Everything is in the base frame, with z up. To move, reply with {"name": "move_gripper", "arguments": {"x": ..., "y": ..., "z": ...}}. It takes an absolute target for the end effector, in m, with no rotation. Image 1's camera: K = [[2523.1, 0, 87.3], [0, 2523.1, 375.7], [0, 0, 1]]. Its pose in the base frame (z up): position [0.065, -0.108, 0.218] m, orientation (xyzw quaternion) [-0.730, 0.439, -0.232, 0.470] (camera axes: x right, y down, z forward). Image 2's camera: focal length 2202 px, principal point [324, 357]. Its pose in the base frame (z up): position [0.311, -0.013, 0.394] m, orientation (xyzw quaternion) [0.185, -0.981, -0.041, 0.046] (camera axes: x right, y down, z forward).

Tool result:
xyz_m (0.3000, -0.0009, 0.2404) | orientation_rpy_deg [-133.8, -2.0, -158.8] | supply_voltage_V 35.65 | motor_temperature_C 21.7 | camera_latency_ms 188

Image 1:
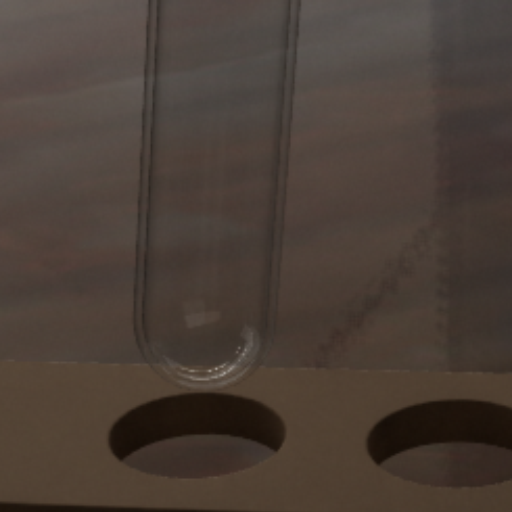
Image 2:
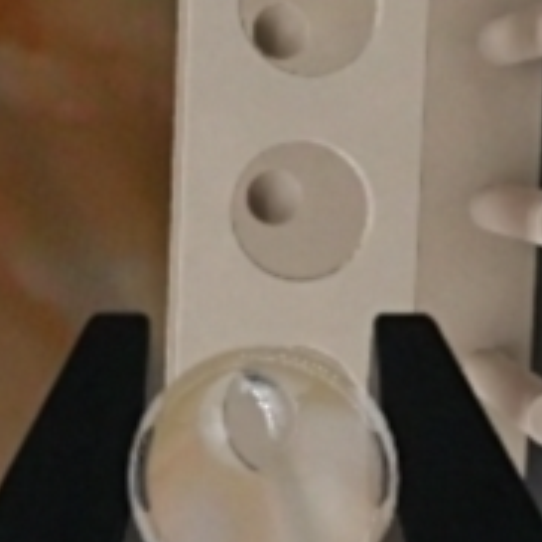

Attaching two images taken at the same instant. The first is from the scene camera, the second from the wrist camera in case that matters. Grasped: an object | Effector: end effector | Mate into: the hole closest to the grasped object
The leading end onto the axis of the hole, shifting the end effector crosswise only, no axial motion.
{"name": "move_gripper", "arguments": {"x": 0.2940, "y": -0.0035, "z": 0.2404}}
